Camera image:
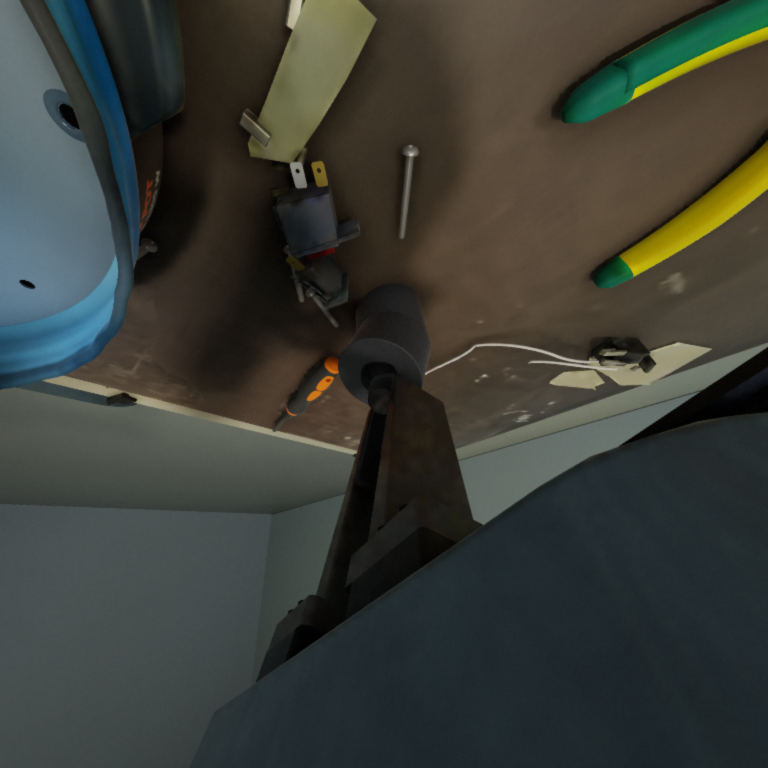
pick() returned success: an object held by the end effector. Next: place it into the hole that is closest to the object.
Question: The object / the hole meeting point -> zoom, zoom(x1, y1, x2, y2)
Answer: zoom(320, 320, 440, 440)
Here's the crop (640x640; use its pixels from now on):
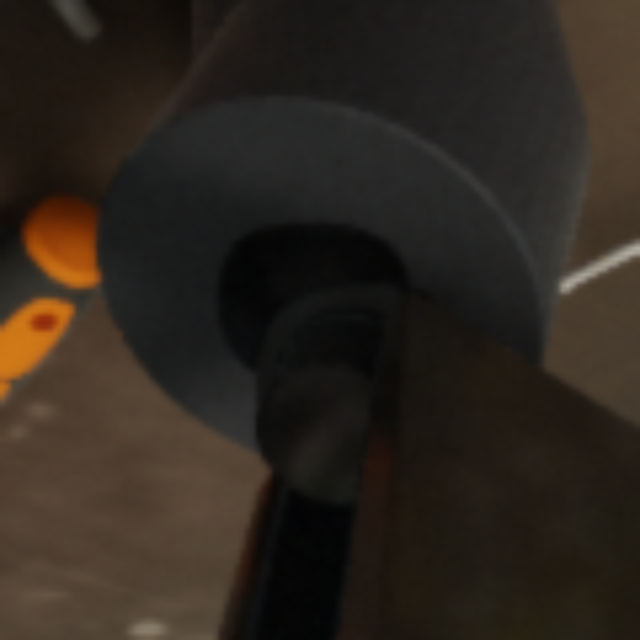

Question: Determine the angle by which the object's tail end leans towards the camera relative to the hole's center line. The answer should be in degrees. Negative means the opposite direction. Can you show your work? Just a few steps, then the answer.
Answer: Leading end at (355, 375)
20 mm back along its center line: (322, 467)
If it were straight, that would be at (300, 510)
The difference has a component of 41.3 px nearer to the camera
At about 7.24 px/mm, that's 41.3 / 7.24 = 5.7 mm
Its tail end leans asin(5.7 / 20) = 17° that way, so its leading end points further from the camera
=> 17

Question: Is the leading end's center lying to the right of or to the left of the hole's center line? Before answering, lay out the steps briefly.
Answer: Leading end at (355, 375), hole at (312, 307)
Gap along the axis ≈ 8.0 mm
Pushed straight in, it lands at (373, 328)
Its miss has a component of 65.1 px to the right
Scale that way ≈ 9.19 px/mm
Offset = 65.1 / 9.19 = 7.1 mm
=> Right
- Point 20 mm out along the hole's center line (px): (255, 429)
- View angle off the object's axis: 27°
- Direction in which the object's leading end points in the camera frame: [0.16, -0.40, 0.90]
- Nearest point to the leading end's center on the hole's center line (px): (290, 352)
